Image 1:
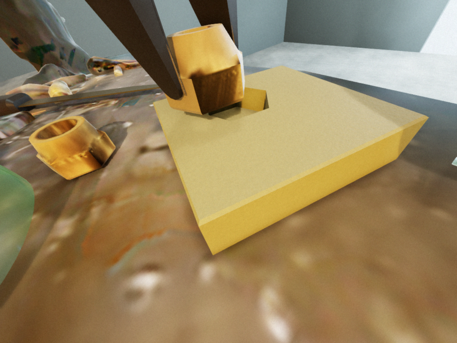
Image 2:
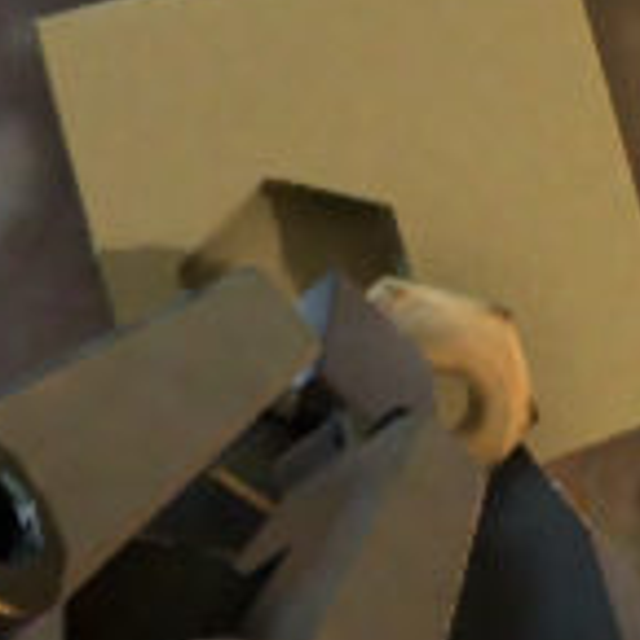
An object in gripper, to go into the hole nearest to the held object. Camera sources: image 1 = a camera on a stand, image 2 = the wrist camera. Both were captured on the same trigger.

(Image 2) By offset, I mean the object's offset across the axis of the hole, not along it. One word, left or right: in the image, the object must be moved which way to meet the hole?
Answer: left
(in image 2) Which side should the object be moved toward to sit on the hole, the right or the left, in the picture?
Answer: left
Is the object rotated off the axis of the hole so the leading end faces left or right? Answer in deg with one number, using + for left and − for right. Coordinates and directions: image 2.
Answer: -2
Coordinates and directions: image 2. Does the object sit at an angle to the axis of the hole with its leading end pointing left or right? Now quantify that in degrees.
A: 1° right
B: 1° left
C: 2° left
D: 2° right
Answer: D
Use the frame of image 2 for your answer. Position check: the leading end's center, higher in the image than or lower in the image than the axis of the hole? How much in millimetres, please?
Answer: Lower, 9.8 mm
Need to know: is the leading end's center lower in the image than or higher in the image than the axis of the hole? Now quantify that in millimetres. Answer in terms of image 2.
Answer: Lower, 9.8 mm
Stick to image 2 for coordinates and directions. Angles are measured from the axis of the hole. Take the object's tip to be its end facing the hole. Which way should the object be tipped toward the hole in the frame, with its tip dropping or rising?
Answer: dropping
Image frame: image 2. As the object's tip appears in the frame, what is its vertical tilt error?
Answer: Tip tilted up
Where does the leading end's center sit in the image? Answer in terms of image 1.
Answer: (209, 96)
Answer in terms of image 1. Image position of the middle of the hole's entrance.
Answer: (233, 100)
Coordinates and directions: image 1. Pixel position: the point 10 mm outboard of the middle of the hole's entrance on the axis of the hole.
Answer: (231, 75)
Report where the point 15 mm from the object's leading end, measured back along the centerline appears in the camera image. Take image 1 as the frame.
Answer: (197, 44)
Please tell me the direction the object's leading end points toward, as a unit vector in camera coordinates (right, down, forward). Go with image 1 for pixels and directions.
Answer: [0.16, 0.71, 0.69]
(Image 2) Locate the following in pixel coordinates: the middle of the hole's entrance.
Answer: (302, 298)
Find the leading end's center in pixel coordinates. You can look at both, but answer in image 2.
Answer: (413, 380)
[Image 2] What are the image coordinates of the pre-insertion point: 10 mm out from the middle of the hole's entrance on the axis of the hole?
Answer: (312, 305)
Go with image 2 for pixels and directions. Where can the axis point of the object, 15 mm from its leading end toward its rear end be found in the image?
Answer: (436, 406)
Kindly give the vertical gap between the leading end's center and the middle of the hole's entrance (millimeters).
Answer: 8.6 mm
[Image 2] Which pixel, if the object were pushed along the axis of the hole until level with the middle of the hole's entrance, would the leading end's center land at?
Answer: (399, 369)
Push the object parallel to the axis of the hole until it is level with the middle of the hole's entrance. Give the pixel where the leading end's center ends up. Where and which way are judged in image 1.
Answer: (214, 119)
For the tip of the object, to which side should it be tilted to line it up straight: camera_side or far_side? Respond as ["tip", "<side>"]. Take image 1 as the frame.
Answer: ["tip", "far_side"]
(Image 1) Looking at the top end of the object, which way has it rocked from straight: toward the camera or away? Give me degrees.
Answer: Away from the camera, 2°
